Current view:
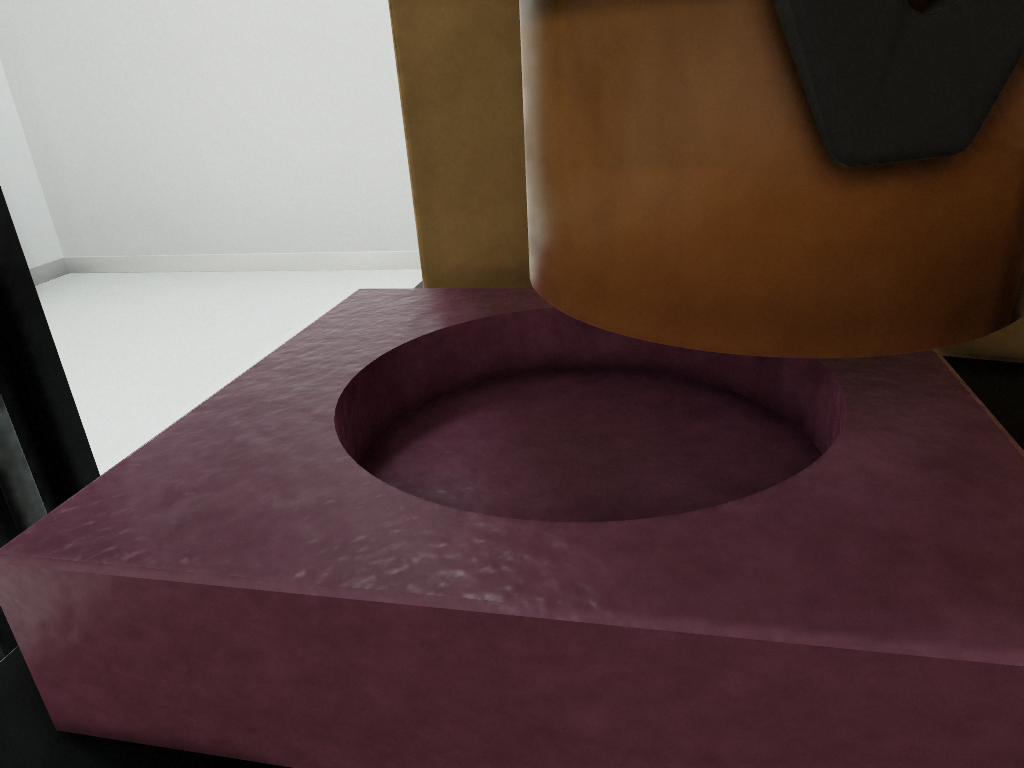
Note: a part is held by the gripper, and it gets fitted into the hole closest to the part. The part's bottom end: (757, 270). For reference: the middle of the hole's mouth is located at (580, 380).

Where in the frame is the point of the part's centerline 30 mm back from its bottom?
(774, 94)

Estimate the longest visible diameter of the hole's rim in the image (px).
510 px

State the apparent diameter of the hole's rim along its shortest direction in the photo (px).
216 px

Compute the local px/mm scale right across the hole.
5.7

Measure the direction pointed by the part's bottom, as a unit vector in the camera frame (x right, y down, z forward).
[0.05, 0.91, 0.42]

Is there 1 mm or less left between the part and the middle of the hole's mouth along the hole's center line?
No

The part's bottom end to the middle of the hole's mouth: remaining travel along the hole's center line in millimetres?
14 mm

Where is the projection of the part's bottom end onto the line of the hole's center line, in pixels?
(578, 304)

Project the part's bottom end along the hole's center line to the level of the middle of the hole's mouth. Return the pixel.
(752, 341)

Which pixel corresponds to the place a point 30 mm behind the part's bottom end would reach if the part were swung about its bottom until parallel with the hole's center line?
(770, 94)

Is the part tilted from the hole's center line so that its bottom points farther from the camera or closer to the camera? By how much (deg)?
Farther, 1 deg

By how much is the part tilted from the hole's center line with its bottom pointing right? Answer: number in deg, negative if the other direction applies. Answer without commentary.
-1

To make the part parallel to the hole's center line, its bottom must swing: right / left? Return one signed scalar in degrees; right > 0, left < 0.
1

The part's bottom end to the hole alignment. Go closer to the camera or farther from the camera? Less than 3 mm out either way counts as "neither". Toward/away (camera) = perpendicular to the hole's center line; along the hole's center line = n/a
Closer
